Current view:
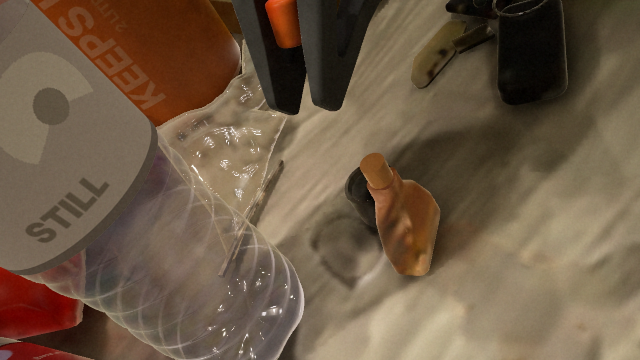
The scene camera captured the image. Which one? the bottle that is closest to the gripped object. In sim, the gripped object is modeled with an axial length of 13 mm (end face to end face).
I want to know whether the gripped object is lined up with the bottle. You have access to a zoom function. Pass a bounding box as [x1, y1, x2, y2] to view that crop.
[190, 0, 450, 260]
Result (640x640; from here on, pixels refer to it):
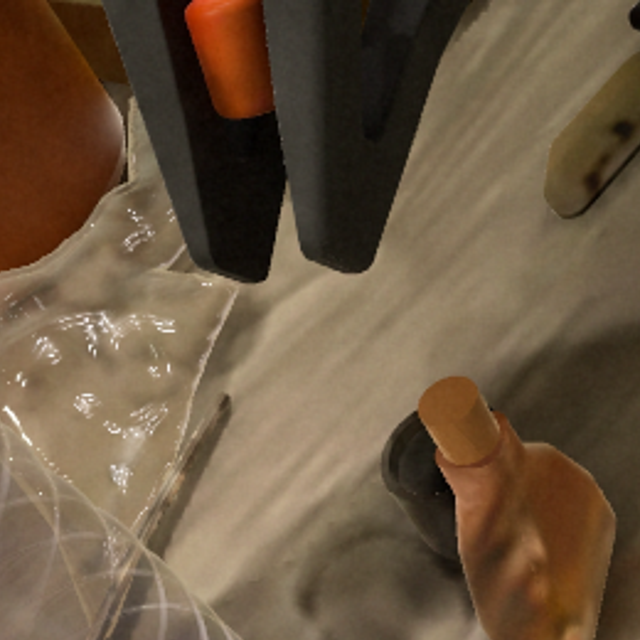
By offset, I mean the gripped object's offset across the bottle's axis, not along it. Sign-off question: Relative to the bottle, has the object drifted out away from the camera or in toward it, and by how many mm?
Out away from the camera, 8.8 mm
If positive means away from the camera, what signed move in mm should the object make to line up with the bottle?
-8.8 mm
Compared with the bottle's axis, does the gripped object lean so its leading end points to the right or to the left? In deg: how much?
12.8° left
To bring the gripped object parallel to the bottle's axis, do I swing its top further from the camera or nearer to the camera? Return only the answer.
nearer
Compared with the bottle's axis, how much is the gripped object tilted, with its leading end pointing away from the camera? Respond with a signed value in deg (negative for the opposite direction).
-12.3
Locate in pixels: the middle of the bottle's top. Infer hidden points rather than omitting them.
(447, 400)
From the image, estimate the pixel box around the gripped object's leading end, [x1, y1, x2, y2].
[217, 79, 316, 122]
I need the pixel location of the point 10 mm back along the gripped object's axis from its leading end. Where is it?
(239, 19)
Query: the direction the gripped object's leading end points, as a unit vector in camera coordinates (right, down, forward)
[0.29, 0.81, 0.51]
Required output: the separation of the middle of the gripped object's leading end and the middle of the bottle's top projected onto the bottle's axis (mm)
50.3
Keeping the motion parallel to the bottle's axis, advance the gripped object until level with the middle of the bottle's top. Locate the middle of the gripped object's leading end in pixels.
(427, 365)
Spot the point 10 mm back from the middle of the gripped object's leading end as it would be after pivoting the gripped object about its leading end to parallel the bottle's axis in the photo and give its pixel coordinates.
(225, 33)
